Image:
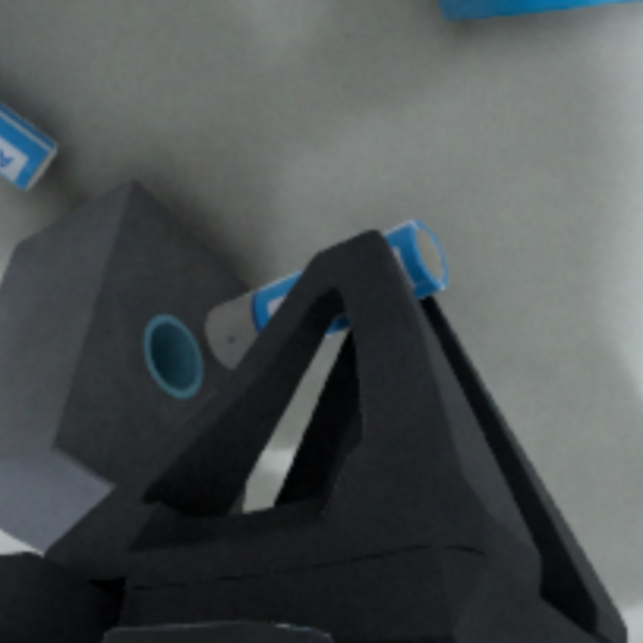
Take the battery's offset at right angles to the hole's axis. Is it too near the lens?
No
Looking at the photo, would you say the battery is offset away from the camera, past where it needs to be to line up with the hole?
Yes
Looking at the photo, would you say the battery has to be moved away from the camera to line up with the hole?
No
